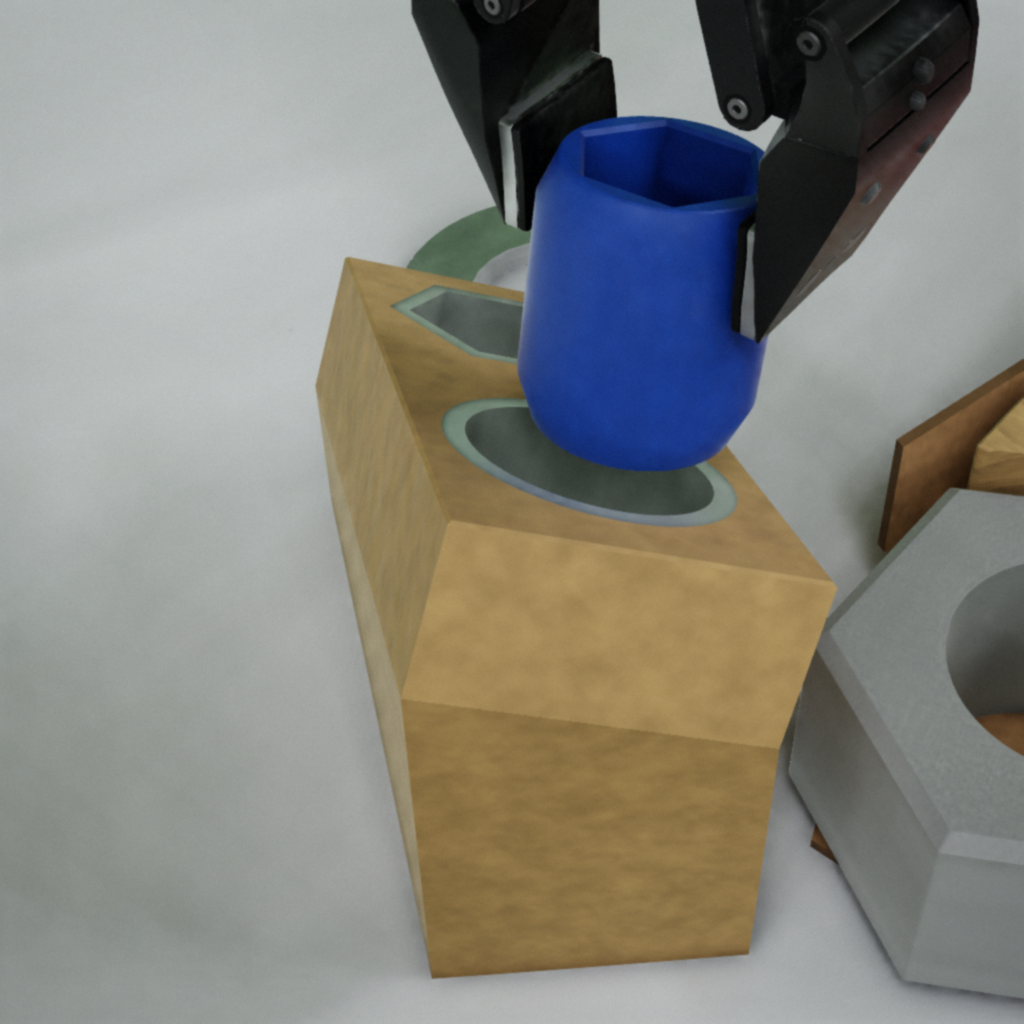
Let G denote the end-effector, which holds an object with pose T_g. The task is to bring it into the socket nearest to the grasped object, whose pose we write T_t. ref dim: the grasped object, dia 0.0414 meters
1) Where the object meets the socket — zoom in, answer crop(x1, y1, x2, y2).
crop(300, 0, 890, 590)
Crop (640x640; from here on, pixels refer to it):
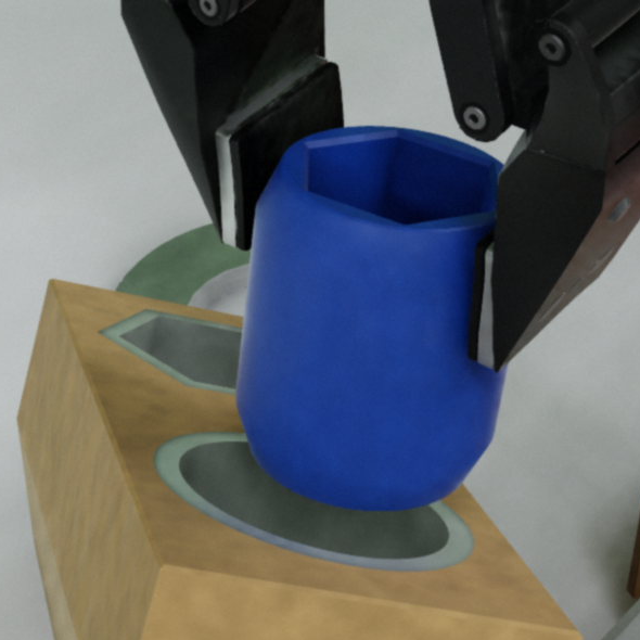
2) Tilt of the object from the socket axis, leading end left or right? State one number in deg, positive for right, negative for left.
7.0
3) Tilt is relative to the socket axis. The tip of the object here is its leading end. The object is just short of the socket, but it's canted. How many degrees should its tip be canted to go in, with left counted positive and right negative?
+7.0°
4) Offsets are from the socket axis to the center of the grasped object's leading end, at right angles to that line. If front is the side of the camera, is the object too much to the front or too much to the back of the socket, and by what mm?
Too much to the back, 5.1 mm.
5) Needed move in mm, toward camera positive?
5.1 mm
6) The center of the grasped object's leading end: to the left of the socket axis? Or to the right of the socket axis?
right
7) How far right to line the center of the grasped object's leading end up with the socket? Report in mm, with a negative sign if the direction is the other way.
-4.6
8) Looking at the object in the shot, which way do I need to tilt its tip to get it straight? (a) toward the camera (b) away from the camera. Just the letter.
a
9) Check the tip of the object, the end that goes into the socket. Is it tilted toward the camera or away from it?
Away from it
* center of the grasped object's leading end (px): (358, 449)
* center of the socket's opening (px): (314, 497)
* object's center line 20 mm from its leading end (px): (375, 341)
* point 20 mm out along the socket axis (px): (348, 381)
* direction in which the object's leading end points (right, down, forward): [-0.09, 0.81, 0.58]
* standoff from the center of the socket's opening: 8.2 mm
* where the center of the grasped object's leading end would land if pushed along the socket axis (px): (345, 495)
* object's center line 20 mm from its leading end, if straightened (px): (394, 333)
